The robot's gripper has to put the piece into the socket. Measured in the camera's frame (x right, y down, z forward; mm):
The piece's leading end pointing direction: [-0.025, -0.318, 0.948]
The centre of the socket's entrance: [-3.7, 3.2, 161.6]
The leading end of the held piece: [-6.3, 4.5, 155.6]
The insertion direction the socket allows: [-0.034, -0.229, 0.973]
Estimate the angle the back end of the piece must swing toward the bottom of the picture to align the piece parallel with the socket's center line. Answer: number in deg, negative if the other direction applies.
-5

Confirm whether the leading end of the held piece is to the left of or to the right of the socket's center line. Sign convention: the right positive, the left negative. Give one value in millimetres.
-2.7

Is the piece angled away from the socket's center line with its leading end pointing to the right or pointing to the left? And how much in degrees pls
0°
